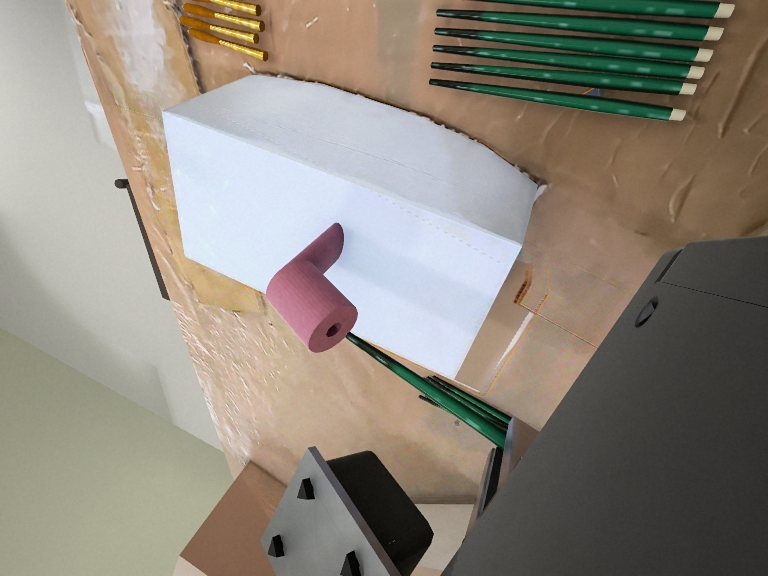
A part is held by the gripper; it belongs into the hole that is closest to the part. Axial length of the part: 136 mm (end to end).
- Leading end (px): [346, 333]
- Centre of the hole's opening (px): [334, 329]
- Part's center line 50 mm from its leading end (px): [441, 398]
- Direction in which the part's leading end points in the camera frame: [-0.82, -0.49, 0.30]
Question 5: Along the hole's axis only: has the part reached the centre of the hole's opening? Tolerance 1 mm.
No
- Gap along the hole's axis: 7.0 mm
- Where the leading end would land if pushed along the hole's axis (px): [336, 323]
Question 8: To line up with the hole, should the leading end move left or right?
Left
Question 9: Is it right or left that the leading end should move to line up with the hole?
Left
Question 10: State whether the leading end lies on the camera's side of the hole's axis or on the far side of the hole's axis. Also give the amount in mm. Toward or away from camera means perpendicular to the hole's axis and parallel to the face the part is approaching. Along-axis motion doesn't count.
Camera's side, 2.9 mm
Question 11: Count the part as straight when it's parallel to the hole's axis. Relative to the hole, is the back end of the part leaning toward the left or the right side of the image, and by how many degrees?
Toward the right side, 12 degrees
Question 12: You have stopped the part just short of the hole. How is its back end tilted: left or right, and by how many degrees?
Right, 12°
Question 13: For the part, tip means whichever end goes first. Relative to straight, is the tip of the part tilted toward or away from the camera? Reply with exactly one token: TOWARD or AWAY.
TOWARD
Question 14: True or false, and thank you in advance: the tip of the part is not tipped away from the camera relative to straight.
True
